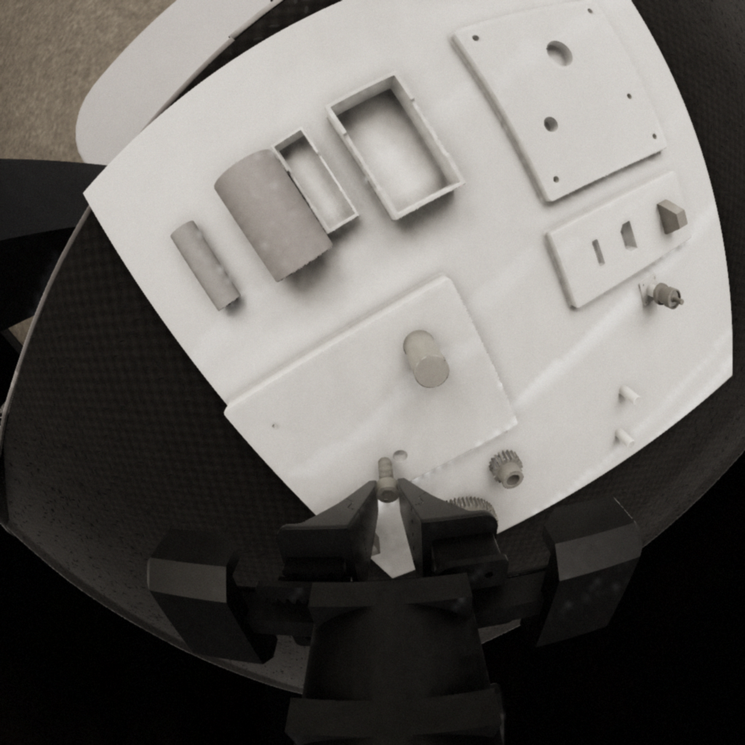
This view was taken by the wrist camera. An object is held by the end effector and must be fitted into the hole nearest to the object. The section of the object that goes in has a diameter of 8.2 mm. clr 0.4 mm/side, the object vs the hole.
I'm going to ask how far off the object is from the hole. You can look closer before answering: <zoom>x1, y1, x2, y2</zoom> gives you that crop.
<zoom>320, 420, 420, 520</zoom>
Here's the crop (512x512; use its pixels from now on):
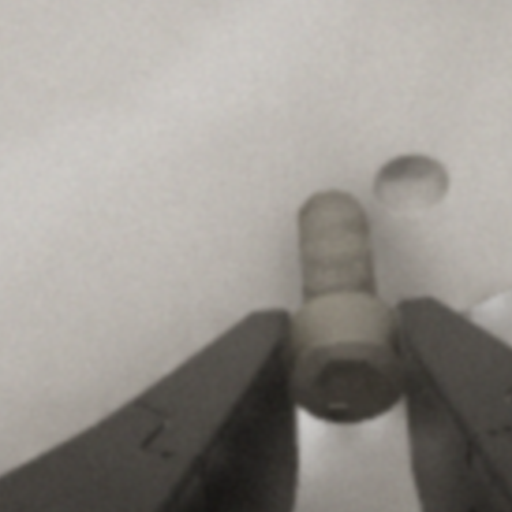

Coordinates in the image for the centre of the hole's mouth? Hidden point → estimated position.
(411, 185)

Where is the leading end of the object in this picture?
(332, 216)

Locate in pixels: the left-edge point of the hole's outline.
(374, 191)

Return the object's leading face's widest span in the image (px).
70 px

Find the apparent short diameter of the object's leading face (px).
53 px

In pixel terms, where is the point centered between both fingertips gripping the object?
(356, 330)

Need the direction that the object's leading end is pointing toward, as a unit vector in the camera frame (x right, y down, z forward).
[-0.04, -0.42, 0.91]

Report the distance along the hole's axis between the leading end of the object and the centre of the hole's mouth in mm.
7 mm

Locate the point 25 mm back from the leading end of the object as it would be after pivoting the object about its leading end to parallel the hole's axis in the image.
(349, 358)

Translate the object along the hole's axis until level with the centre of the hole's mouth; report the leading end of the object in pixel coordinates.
(327, 180)

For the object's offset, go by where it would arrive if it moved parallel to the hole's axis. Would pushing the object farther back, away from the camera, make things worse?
No

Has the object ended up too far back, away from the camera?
No

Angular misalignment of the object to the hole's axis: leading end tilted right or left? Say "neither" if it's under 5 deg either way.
neither

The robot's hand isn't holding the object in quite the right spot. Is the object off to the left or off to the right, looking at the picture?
It's off to the left.

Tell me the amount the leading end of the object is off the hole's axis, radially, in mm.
10 mm
